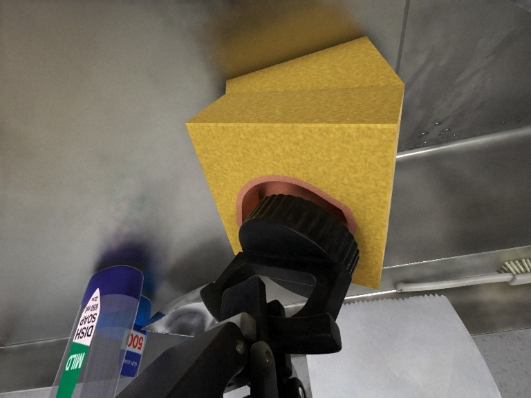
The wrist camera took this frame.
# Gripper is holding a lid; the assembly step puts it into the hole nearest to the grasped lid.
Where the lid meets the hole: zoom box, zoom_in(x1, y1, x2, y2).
zoom_in(220, 70, 480, 330)
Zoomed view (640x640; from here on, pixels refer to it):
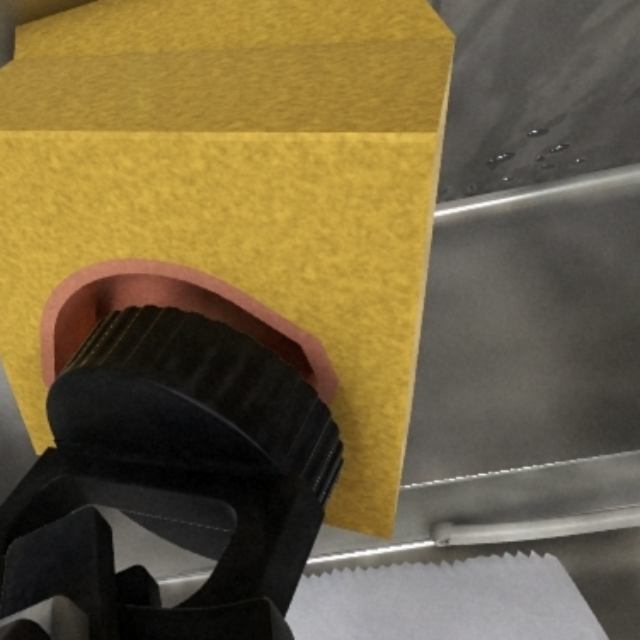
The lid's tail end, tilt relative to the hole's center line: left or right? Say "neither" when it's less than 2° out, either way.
left
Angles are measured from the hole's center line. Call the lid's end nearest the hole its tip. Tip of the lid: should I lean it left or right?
Left.
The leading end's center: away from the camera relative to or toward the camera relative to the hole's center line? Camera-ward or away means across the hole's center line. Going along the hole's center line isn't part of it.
toward
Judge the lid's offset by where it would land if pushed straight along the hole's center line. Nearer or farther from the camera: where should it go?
farther
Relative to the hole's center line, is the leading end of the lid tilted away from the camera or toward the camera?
toward
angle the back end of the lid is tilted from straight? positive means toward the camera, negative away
-7°
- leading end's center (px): [205, 410]
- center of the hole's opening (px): [171, 381]
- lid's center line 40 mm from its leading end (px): [124, 543]
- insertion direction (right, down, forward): [0.40, -0.62, 0.68]
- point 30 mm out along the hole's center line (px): [127, 468]
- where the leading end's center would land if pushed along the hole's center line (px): [214, 388]
